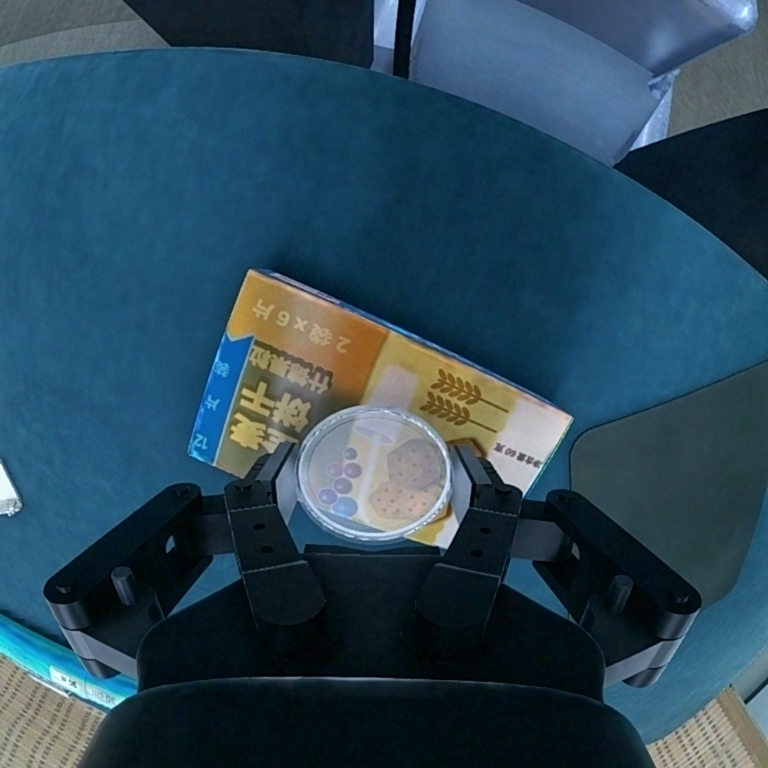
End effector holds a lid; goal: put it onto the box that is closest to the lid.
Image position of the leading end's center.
(374, 476)
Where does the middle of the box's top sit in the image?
(378, 439)
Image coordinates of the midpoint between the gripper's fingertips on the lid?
(374, 469)
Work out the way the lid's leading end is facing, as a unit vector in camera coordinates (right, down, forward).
[-0.01, -0.32, 0.95]
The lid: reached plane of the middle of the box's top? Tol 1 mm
No
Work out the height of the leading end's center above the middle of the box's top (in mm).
15
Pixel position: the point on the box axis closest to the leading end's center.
(378, 456)
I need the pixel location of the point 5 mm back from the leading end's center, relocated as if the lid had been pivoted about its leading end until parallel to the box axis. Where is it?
(374, 483)
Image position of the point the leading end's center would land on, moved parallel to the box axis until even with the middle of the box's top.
(373, 458)
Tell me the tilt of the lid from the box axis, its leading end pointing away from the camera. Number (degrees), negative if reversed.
-1.7
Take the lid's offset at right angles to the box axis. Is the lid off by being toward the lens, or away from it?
Away from the lens, 9 mm.
